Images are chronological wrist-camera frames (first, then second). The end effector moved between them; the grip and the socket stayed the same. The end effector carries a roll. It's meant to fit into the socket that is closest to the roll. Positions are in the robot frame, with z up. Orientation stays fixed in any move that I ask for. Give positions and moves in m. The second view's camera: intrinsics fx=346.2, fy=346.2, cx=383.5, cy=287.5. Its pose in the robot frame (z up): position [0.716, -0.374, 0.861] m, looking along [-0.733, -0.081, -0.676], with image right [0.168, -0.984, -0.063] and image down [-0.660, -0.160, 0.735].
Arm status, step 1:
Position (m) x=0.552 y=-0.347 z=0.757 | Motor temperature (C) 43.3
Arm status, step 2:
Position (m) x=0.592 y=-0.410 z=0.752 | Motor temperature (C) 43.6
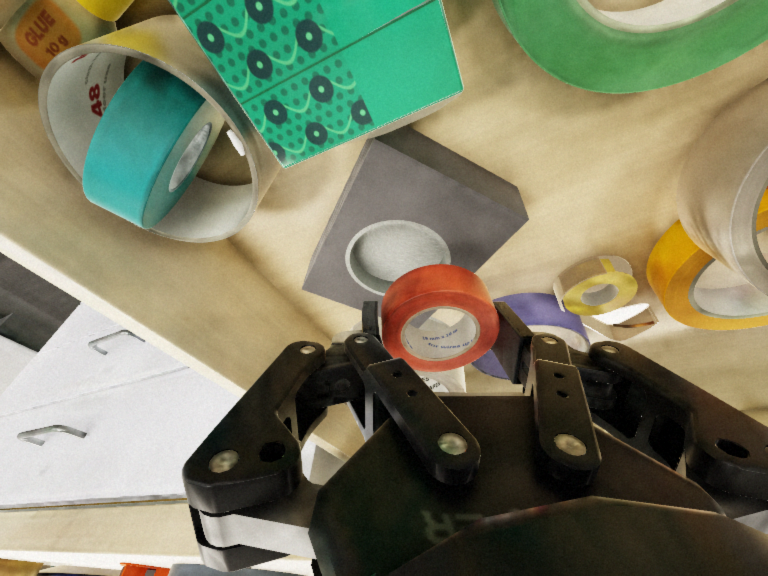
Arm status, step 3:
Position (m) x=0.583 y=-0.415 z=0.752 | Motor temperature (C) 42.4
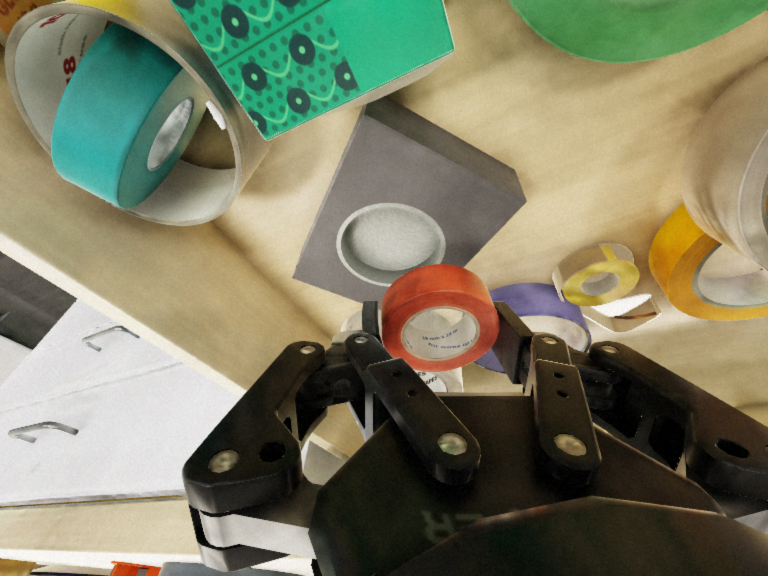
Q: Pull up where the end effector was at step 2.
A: x=0.592 y=-0.410 z=0.752
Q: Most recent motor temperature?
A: 42.4 C
